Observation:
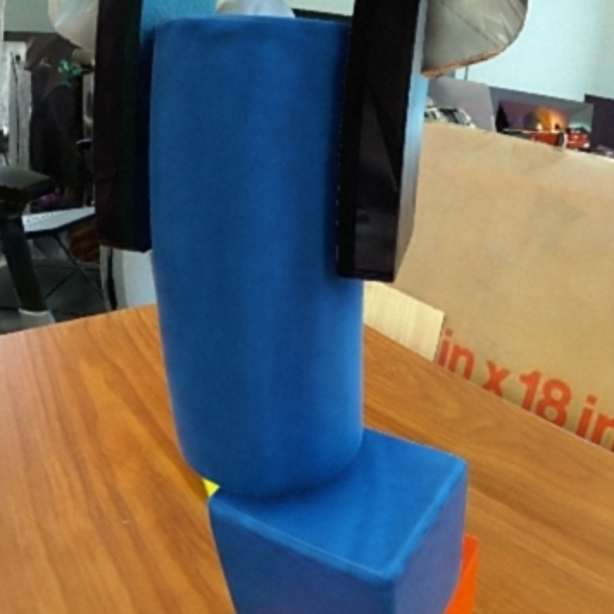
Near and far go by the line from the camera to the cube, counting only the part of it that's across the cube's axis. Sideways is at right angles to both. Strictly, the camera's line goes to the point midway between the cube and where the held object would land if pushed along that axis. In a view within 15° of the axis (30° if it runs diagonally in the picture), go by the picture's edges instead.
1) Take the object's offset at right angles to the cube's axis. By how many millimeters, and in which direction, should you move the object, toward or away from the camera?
11.1 mm toward the camera
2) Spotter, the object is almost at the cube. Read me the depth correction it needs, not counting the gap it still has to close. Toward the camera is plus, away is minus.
+11.1 mm
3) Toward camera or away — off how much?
11.1 mm away from the camera.
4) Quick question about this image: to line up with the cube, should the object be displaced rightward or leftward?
It should be displaced rightward.
